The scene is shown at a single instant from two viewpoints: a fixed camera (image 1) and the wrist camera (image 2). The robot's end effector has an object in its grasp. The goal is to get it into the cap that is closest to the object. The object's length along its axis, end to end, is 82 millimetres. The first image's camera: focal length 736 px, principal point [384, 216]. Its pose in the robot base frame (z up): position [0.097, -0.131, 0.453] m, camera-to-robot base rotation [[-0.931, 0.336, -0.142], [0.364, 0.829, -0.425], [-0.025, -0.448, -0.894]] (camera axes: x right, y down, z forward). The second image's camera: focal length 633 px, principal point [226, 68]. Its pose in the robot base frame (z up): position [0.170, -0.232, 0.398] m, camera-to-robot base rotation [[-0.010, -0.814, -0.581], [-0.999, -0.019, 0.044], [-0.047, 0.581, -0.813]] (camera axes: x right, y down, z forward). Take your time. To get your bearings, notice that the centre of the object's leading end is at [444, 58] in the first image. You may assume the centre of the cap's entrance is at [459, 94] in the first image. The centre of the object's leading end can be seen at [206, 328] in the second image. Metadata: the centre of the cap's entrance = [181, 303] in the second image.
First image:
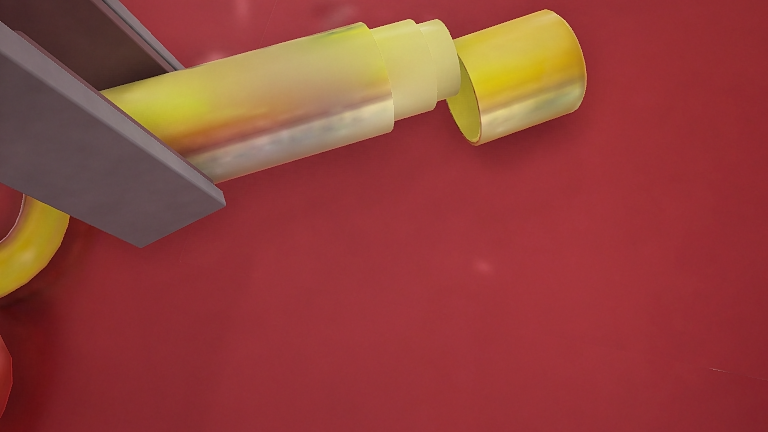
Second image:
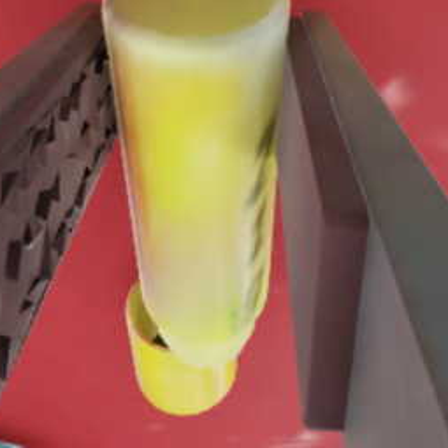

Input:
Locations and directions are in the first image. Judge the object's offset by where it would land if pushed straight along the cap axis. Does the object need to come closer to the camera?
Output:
No.
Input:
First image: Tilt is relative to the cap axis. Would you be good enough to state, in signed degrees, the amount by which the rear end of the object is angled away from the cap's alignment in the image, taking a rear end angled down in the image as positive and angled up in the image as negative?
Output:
-2.5°
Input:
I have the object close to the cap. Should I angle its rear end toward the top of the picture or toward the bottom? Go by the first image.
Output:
Bottom
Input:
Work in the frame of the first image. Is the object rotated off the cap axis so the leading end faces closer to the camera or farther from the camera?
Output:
farther
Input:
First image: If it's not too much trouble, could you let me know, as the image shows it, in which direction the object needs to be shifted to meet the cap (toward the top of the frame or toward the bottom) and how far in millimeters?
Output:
Toward the bottom of the frame, 9 mm
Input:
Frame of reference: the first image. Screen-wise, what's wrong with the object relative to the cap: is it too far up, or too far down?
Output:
It's too far up on the screen.
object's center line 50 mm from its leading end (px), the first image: [223, 120]
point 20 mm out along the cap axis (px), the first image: [376, 123]
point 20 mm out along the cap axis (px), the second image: [176, 243]
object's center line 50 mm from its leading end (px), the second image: [201, 163]
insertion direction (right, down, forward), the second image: [0.01, 0.81, 0.58]
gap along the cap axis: 1 mm
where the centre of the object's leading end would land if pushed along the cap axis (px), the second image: [206, 332]
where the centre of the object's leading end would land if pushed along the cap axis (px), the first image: [450, 56]
